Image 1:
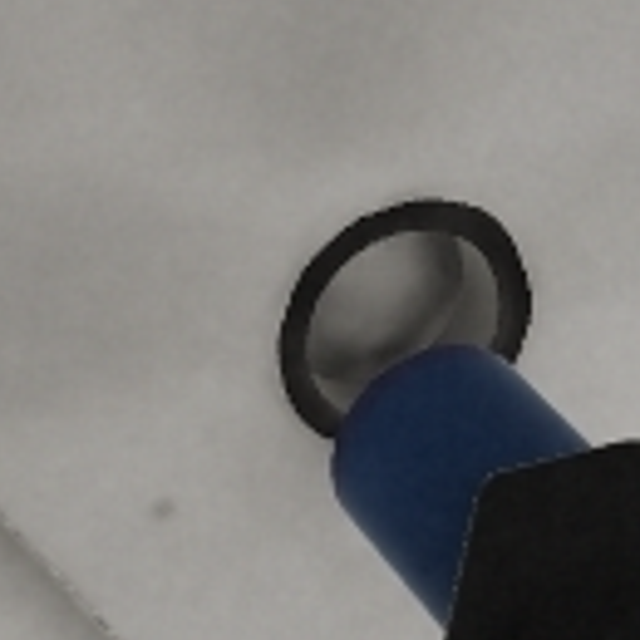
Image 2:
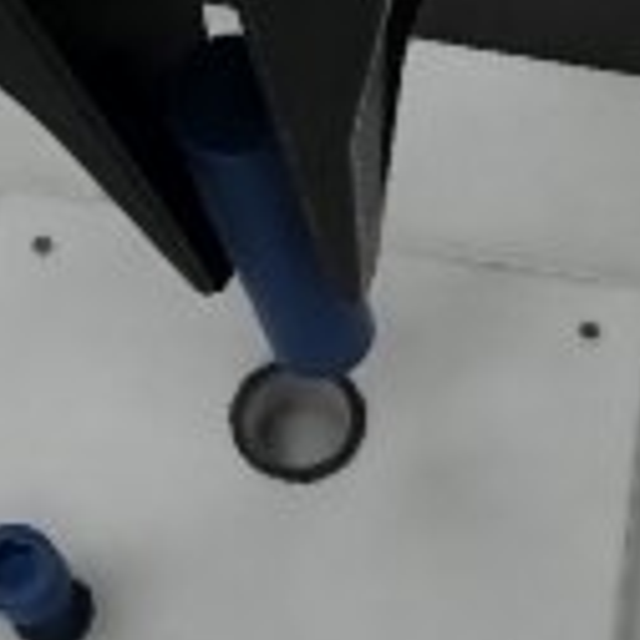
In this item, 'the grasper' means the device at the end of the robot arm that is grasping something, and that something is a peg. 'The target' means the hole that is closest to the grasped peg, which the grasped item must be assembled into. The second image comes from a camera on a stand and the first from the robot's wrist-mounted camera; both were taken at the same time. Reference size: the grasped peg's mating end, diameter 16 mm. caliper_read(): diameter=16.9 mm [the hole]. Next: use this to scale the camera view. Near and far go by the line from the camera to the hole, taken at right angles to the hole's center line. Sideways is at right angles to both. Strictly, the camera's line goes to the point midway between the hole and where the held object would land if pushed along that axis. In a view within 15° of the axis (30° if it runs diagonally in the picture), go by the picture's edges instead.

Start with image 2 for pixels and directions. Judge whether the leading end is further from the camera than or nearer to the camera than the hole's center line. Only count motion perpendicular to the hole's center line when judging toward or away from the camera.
Further
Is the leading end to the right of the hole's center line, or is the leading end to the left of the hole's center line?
Right
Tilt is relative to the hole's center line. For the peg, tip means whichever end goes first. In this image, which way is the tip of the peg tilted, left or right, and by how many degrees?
Right, 4 degrees
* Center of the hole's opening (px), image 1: (407, 329)
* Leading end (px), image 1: (429, 439)
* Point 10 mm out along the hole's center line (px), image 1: (459, 384)
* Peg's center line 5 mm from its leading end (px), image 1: (461, 474)
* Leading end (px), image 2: (321, 331)
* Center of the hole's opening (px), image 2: (297, 418)
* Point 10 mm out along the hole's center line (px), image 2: (289, 388)
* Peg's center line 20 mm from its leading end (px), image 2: (294, 253)
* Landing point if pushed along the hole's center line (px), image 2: (334, 394)
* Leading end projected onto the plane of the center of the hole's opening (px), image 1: (325, 324)
